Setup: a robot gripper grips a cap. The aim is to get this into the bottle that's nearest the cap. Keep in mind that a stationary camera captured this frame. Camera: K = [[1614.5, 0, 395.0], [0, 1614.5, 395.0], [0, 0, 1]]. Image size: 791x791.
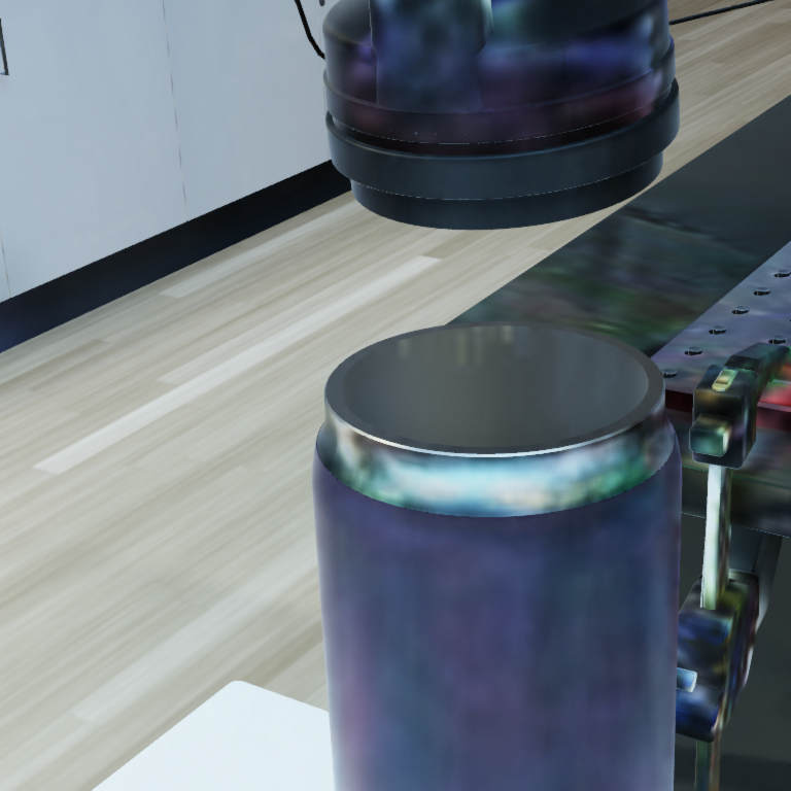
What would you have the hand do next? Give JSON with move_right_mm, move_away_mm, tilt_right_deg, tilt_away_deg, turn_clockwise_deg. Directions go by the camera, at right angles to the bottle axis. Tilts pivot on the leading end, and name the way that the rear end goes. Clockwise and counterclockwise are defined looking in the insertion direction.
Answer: {"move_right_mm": -3.8, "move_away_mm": -11.5, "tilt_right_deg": 3, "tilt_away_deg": 5, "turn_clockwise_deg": 0}
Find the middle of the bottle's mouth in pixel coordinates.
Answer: [493, 381]
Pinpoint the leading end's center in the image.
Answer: [505, 169]
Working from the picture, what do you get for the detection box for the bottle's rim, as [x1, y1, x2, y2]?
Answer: [340, 326, 647, 446]
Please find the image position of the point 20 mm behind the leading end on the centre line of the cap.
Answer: [498, 82]
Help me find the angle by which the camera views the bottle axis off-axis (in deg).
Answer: 67
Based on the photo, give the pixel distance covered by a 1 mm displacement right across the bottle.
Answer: 4.4
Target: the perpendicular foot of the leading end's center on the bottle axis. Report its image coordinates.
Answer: [488, 184]
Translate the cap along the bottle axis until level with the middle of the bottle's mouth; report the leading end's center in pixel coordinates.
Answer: [509, 361]
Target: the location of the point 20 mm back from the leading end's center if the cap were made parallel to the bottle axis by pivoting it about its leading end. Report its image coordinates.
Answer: [504, 80]
